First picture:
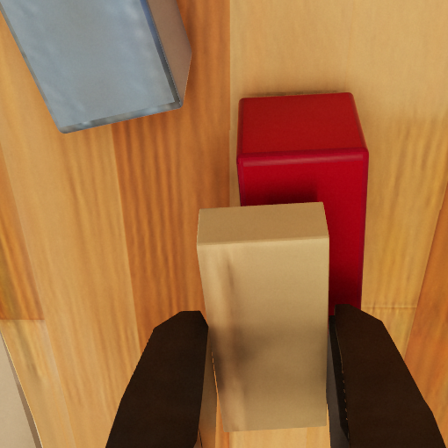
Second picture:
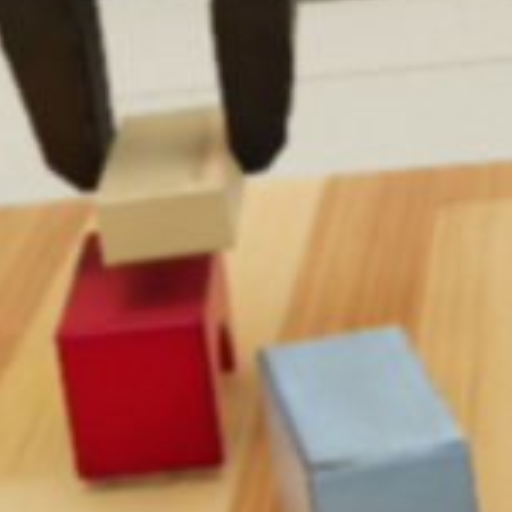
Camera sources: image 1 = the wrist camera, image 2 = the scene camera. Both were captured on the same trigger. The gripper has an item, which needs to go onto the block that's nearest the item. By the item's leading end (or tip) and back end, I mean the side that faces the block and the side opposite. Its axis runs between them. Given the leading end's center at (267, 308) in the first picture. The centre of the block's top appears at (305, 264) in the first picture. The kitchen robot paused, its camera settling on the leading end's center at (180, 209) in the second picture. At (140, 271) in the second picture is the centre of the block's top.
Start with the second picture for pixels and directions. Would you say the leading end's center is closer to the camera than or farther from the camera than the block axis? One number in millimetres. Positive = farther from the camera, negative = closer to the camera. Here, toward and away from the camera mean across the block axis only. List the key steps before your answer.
The second picture: leading end at (180, 209), block at (140, 271)
The first picture: leading end at (267, 308), block at (305, 264)
Let g be the gap along the axis, d the offset away from the second picture's camera, and s the offset to the right in the second picture
s ≈ 9.8 mm
In the second picture it looks 11.0 mm out along the axis: 0.95 g + 0.33 d = 11.0
In the first picture it looks 9.5 mm out along the axis: 0.64 g + 0.77 d + 0.05 s = 9.5
Solving: g = 10.6 mm, d = 2.9 mm
Answer: 2.9

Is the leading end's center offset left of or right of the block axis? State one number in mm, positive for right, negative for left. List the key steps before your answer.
Leading end at (180, 209), block at (140, 271)
Gap along the axis ≈ 10.6 mm
Pushed straight on, it lands at (187, 259)
Its miss has a component of 48.8 px right
Scale that way ≈ 4.99 px/mm
Offset = 48.8 / 4.99 = 9.8 mm
Answer: 9.8
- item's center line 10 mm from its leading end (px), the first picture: (269, 340)
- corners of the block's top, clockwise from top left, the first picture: (234, 158), (371, 151), (360, 347), (252, 352)
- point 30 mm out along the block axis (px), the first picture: (313, 356)
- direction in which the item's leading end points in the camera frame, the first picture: [-0.04, -0.63, 0.77]
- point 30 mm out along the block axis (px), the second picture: (118, 128)
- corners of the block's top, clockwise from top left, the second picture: (83, 230), (219, 215), (204, 317), (51, 333)
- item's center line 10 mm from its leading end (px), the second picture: (172, 162)
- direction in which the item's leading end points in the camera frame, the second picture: [0.16, 0.96, 0.23]
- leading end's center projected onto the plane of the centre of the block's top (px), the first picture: (267, 278)
